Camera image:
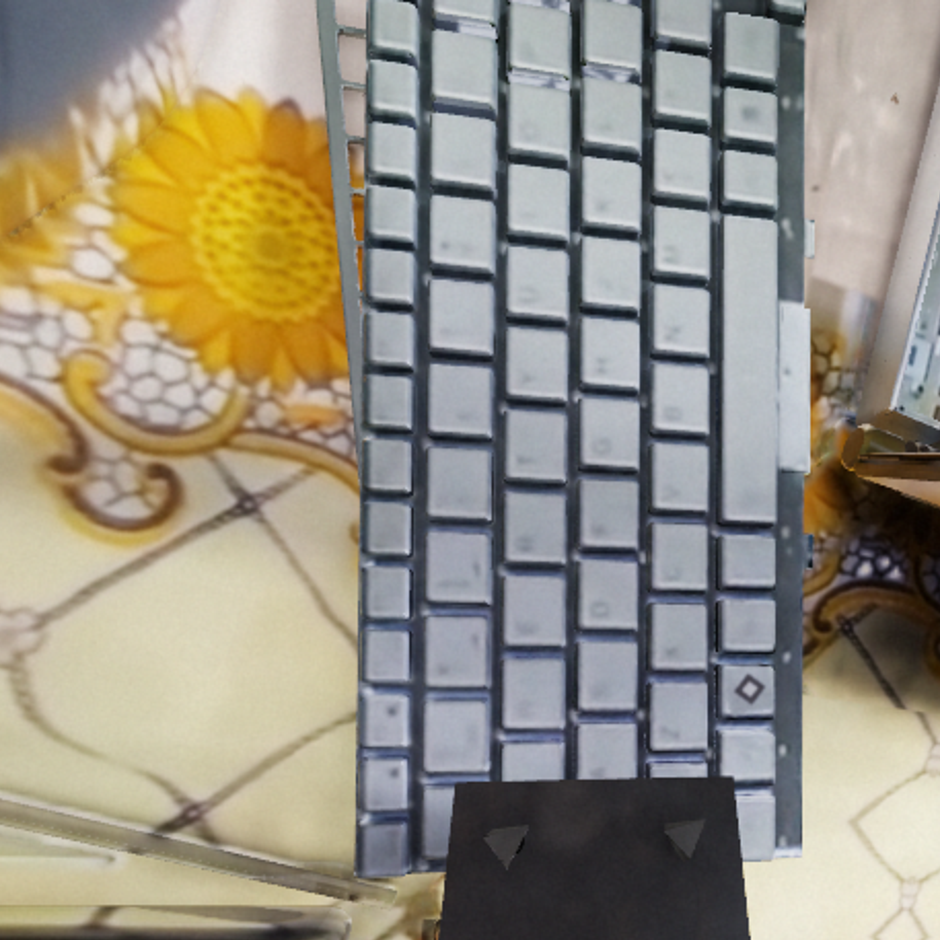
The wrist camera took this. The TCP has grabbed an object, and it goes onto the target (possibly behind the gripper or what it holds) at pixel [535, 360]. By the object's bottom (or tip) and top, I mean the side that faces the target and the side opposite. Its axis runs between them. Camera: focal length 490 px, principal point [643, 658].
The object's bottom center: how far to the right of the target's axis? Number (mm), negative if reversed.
17
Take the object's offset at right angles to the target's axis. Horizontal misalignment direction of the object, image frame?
right
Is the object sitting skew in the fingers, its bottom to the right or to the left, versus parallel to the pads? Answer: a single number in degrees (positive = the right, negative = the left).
0
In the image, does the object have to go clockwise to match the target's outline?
No.
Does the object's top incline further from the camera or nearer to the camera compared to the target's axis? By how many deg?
5° further
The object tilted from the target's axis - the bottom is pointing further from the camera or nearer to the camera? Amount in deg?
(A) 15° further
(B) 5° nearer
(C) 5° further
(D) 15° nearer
B
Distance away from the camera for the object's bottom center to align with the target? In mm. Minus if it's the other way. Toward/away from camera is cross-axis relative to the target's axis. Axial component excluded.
13
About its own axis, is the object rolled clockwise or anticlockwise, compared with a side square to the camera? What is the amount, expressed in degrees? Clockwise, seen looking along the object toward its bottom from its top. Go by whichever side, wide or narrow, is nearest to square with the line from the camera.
2° anticlockwise
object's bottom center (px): [600, 340]
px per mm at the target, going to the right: 3.2
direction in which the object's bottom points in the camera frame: [-0.12, 0.01, 0.99]
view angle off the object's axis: 33°
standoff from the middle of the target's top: 46 mm
